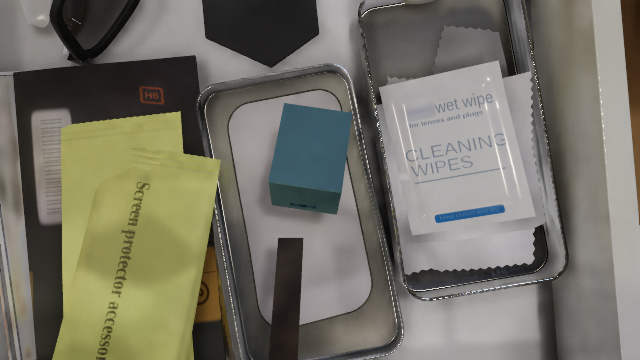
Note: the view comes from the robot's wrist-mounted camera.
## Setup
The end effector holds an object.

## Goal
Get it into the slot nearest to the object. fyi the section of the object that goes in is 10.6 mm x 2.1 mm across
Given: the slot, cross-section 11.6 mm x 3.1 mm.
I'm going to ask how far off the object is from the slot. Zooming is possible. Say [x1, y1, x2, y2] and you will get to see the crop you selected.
[200, 160, 400, 360]
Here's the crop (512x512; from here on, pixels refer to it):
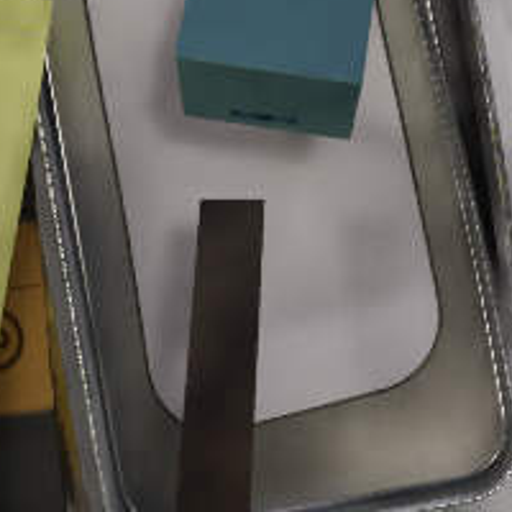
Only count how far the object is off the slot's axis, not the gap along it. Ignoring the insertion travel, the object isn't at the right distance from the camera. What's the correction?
Move it farther from the camera.
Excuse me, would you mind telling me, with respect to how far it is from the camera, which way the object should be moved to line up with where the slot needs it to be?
Farther from the camera
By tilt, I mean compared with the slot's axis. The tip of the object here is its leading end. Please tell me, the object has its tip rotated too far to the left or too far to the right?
Too far to the left.
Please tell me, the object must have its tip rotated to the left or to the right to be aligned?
To the right.
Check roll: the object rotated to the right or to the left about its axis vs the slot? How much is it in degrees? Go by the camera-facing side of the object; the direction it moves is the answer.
Right, 3°
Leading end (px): [232, 199]
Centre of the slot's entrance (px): [264, 117]
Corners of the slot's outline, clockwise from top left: [231, 109], [298, 119], [297, 125], [231, 115]
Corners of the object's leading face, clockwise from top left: [200, 195], [265, 199], [264, 203], [200, 199]
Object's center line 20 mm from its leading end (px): [225, 323]
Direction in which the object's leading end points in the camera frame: [0.03, -0.91, 0.40]
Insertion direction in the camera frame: [0.14, -0.91, 0.40]
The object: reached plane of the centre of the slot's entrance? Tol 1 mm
No
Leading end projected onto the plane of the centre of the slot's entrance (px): [249, 102]
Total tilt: 6°
